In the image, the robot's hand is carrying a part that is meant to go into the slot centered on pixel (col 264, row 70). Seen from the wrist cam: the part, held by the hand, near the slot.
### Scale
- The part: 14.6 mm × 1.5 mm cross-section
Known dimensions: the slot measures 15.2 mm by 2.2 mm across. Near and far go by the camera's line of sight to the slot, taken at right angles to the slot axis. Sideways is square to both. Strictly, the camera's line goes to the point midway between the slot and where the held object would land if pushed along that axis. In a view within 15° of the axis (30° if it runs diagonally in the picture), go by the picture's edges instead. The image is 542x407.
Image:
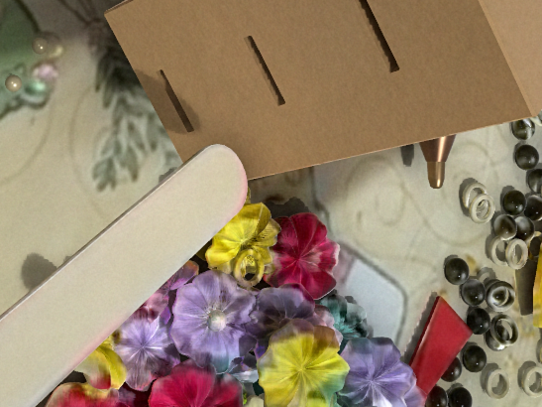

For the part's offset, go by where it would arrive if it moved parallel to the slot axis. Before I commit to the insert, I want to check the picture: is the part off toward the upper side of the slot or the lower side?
It's off toward the lower side in the picture.
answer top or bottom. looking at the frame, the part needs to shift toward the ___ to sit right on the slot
top
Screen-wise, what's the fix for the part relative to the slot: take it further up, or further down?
Take it further up on the screen.
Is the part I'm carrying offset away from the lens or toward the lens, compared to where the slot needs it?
It's offset away from the lens.
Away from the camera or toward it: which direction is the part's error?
Away from the camera.
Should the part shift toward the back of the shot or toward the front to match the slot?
Toward the front
